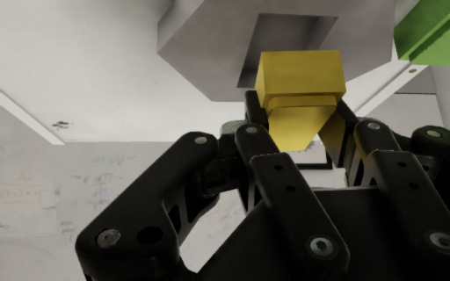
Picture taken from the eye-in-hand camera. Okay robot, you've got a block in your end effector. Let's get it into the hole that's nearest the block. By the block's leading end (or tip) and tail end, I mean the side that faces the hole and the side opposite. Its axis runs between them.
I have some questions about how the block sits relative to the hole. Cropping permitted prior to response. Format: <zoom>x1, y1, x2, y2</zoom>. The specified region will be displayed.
<zoom>200, 0, 390, 190</zoom>
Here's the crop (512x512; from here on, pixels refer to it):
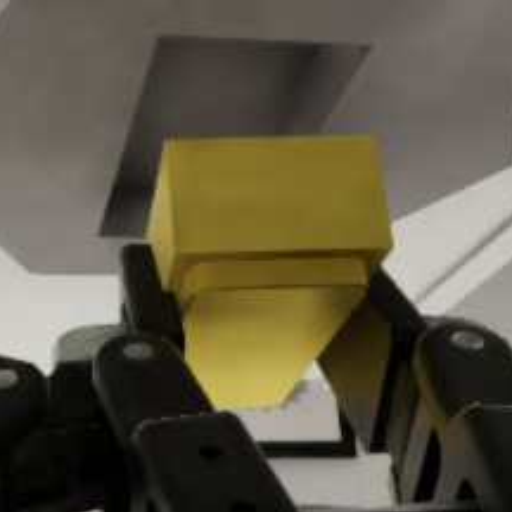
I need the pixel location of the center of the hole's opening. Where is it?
[211, 157]
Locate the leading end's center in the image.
[231, 238]
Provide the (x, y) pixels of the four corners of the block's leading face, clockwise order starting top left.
[164, 138], [375, 133], [276, 307], [131, 311]
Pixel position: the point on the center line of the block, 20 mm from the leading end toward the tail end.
[241, 338]
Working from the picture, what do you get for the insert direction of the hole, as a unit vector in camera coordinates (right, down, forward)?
[-0.03, -0.95, 0.32]
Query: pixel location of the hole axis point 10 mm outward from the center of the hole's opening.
[216, 201]
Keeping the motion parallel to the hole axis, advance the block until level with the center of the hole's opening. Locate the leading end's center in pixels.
[221, 140]
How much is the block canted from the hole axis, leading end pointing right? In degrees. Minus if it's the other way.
0
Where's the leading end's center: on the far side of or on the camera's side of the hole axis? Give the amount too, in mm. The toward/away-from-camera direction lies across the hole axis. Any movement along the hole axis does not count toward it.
camera's side, 5.5 mm
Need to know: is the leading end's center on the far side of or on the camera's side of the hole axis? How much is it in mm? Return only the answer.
camera's side, 5.5 mm
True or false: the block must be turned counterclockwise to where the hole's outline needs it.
False
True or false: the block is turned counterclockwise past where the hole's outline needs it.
True
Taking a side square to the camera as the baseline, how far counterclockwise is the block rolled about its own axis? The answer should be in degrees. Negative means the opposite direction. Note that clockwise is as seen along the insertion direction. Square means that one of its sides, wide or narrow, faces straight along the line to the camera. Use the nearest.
-13
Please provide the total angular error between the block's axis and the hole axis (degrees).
1°
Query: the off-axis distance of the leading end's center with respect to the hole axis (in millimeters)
5.9 mm
